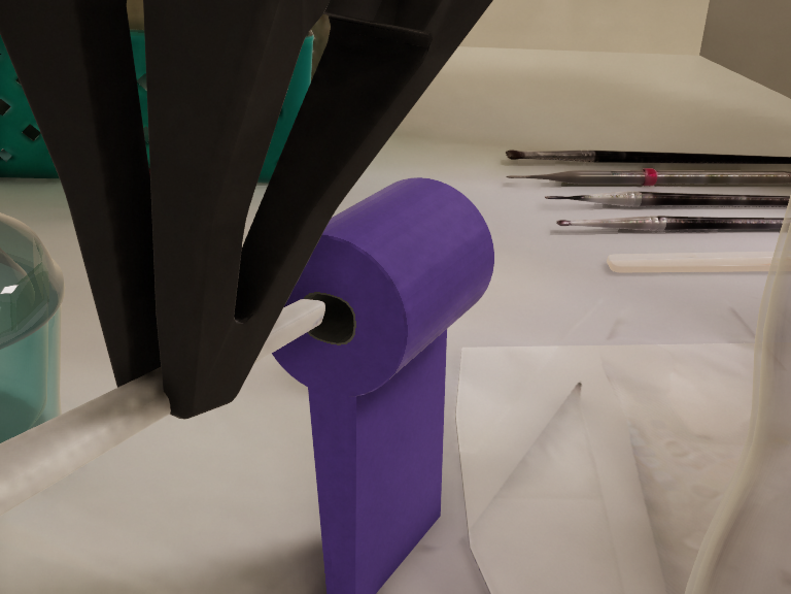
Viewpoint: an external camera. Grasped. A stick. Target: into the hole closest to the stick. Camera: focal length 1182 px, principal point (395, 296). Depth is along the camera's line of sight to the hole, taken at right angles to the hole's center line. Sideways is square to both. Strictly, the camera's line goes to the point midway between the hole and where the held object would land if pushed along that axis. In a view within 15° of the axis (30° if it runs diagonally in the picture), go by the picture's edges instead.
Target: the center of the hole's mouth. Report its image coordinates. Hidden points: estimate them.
(327, 318)
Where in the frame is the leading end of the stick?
(319, 307)
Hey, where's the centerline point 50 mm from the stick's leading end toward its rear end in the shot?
(152, 396)
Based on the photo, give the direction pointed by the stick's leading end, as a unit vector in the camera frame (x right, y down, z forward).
[0.42, -0.25, 0.87]
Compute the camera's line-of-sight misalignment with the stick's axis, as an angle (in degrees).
33°
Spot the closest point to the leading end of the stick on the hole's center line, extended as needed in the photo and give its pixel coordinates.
(302, 336)
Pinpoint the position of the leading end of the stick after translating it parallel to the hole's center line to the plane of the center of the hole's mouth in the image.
(344, 290)
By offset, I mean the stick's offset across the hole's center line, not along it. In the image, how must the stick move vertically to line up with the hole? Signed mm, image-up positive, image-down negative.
-2.6 mm
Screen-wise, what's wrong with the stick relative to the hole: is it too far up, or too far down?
It's too far up on the screen.
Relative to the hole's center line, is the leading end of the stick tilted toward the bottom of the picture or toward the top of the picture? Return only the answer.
down
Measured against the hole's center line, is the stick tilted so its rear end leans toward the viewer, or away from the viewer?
toward
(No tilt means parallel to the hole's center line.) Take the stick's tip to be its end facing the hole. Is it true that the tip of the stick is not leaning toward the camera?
Yes
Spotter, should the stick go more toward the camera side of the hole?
No
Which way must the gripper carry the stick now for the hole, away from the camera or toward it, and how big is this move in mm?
Away from the camera, 6.9 mm.
